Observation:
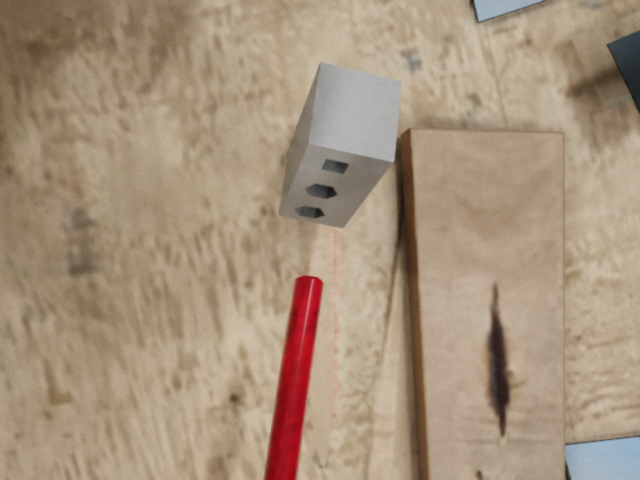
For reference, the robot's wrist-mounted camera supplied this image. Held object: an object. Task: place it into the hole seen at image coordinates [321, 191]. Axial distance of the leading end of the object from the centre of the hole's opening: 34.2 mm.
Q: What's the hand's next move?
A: Swing the object's back end 6° toward the camera, pivoting on its leading end. Shift the object 9.5 mm away from the camera. Then guide it straight in.
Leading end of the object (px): [309, 277]
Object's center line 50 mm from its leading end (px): [284, 444]
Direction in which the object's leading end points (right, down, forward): [0.14, -0.96, 0.24]
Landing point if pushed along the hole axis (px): [322, 179]
